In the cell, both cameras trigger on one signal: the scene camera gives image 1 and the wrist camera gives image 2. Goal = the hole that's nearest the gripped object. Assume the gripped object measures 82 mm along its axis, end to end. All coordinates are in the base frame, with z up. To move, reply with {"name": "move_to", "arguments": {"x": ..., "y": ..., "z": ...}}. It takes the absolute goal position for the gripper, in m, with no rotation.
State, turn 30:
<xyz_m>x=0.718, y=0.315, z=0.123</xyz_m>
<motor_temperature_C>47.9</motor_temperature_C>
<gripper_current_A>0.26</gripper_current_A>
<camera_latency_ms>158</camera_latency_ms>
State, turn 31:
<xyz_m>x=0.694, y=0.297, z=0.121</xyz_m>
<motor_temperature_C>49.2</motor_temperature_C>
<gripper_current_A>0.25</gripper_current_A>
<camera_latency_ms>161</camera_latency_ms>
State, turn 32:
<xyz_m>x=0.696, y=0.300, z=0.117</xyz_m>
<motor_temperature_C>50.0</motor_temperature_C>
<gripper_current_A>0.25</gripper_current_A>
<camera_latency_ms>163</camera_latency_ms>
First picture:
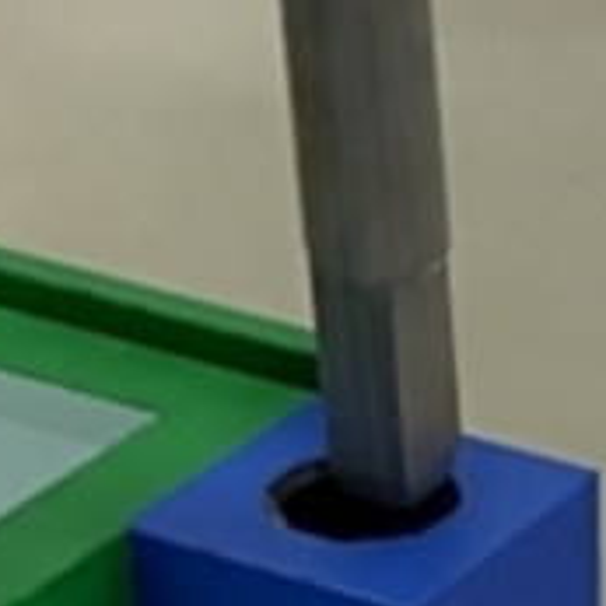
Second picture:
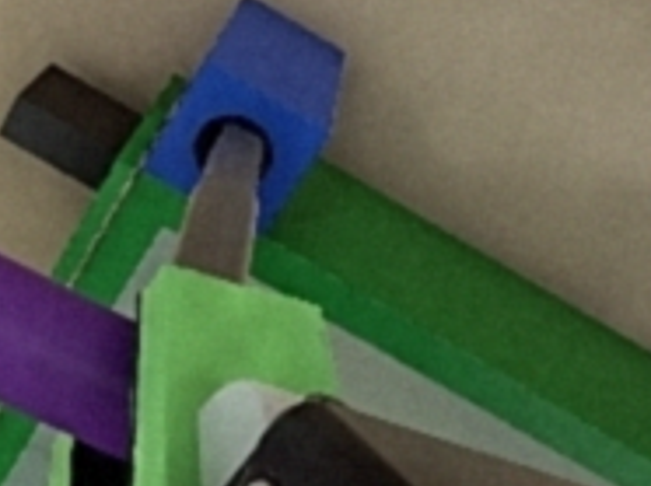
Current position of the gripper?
x=0.696, y=0.300, z=0.117
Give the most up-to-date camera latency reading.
163 ms
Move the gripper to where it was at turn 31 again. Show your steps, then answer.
Now at x=0.696, y=0.300, z=0.117
Move by x=-0.002, y=-0.003, z=0.004
x: 0.696 - 0.002 = 0.694
y: 0.300 - 0.003 = 0.297
z: 0.117 + 0.004 = 0.121
Answer: {"name": "move_to", "arguments": {"x": 0.694, "y": 0.297, "z": 0.121}}
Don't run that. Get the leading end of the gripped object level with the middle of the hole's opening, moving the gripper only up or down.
{"name": "move_to", "arguments": {"x": 0.696, "y": 0.300, "z": 0.115}}
